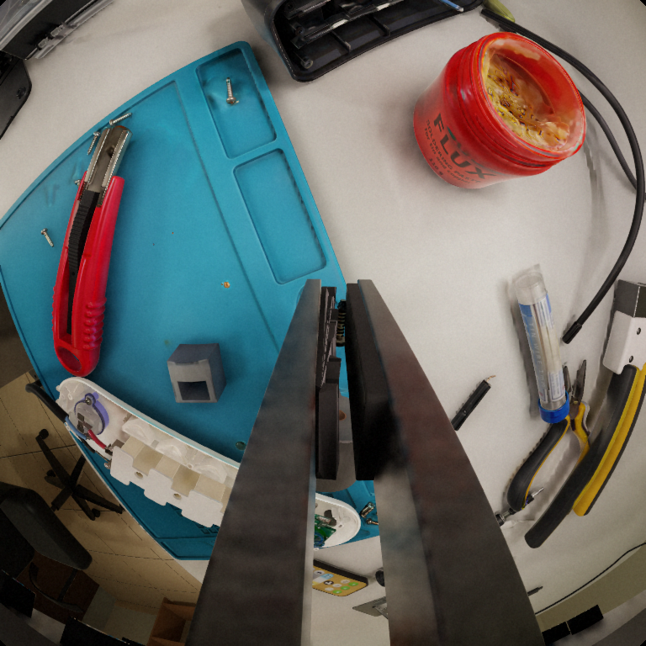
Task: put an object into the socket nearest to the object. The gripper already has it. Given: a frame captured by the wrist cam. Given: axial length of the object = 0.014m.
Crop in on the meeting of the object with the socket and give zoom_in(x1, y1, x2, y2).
zoom_in(240, 250, 440, 450)
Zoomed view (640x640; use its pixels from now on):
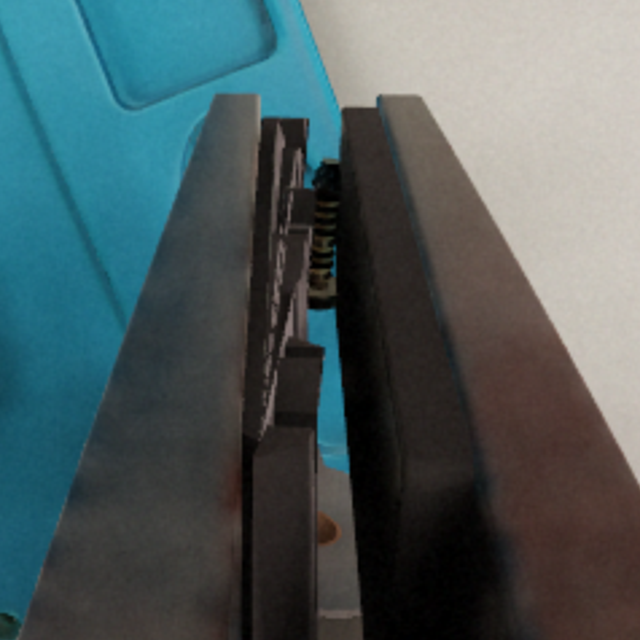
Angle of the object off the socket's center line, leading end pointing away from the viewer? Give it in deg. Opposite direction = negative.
12
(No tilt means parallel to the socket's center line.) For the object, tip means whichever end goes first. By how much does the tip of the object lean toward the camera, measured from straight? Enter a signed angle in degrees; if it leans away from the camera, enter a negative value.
-12°
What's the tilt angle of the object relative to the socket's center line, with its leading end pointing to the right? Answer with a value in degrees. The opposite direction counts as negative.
4
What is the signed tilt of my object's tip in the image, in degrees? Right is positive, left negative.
4°
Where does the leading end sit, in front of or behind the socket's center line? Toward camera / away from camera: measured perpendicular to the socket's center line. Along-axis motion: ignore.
behind
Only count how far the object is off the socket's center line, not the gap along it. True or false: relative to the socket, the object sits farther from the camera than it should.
True
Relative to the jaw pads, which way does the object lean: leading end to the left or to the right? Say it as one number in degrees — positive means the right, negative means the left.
-6
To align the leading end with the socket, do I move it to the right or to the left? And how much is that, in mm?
right, 4 mm
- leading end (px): (313, 302)
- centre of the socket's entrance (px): (302, 525)
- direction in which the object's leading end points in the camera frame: [-0.11, 0.88, 0.46]
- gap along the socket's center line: 21 mm
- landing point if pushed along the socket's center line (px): (266, 498)
